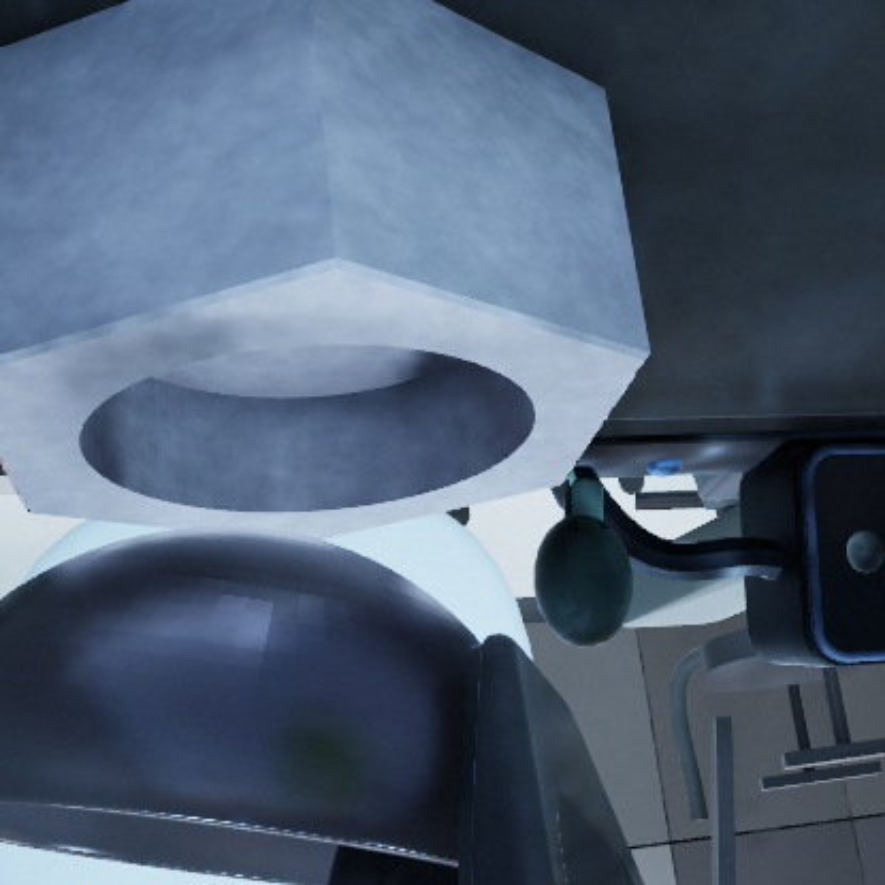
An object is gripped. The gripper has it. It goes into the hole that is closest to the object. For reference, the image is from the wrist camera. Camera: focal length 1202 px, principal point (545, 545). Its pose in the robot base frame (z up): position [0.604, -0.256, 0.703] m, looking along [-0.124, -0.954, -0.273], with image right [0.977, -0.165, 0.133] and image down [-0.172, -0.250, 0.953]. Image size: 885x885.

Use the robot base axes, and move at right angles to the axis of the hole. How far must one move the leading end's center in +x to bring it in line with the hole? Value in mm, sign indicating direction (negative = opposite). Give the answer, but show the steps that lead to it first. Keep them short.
Move right ≈ 3.7 mm, along [0.95, -0.33, 0.00]
Move away from the camera ≈ 23.8 mm, along [-0.33, -0.95, 0.00]
x: 3.7 × 0.95 + 23.8 × -0.33 = -4.3 mm
Answer: -4.3

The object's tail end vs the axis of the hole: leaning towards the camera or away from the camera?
Towards

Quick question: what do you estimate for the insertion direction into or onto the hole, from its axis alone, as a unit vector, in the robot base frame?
[0.00, 0.00, -1.00]

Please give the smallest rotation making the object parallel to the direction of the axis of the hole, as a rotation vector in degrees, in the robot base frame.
[7, 13, 0]

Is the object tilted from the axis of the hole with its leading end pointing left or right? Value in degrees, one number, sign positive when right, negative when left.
14

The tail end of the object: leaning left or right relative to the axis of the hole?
Left

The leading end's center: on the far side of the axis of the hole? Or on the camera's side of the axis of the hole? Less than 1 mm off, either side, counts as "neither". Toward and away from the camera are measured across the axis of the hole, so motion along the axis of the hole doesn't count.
Camera's side

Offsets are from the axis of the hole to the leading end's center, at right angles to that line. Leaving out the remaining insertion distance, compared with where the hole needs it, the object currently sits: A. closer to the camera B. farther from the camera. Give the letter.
A
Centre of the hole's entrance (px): (316, 442)
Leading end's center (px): (286, 545)
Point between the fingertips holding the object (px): (489, 683)
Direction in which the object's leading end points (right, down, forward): [0.11, -0.93, 0.35]
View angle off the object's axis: 72 degrees
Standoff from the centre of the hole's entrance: 18.9 mm
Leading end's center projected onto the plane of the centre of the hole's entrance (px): (270, 346)
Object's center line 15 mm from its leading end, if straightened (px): (299, 717)
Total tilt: 15 degrees
